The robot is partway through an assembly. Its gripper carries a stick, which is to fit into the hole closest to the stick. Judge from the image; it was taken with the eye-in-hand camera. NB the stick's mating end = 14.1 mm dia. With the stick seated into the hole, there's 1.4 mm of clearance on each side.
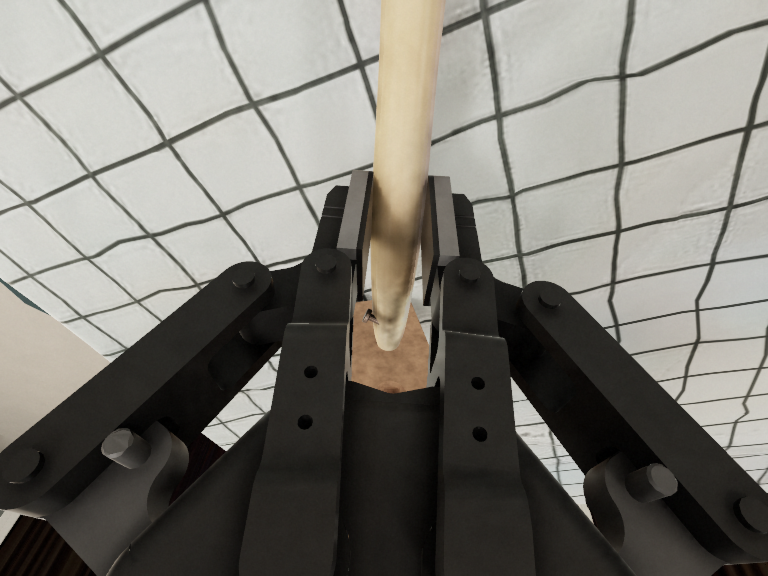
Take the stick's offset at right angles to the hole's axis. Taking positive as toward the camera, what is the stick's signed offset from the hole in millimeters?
-8.4 mm
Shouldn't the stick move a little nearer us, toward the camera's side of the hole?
Yes
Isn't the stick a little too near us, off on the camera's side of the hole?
No
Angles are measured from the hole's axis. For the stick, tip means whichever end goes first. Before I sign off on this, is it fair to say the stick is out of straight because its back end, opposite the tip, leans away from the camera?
Yes
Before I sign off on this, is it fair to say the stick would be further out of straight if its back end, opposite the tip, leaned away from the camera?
Yes
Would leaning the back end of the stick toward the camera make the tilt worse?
No
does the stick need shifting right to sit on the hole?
yes
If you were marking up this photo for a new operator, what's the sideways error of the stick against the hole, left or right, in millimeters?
Left, 3.3 mm
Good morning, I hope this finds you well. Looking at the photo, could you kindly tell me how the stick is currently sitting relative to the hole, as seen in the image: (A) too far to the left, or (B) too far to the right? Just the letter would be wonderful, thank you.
A
